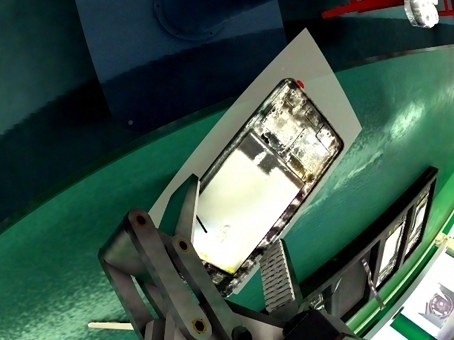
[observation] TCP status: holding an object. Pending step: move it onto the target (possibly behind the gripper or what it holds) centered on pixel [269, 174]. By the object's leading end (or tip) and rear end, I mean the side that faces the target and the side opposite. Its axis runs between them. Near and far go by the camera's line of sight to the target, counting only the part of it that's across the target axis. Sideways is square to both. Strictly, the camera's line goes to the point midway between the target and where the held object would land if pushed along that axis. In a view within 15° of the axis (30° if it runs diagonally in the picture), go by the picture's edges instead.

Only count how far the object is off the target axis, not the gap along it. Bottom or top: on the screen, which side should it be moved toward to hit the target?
top
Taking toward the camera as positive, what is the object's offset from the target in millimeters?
12.5 mm
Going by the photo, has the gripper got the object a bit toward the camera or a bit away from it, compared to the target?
A bit toward the camera, 12.5 mm.
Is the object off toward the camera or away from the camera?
toward the camera
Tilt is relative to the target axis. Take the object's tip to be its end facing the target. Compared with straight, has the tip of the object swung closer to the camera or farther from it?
farther
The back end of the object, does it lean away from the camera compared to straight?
No
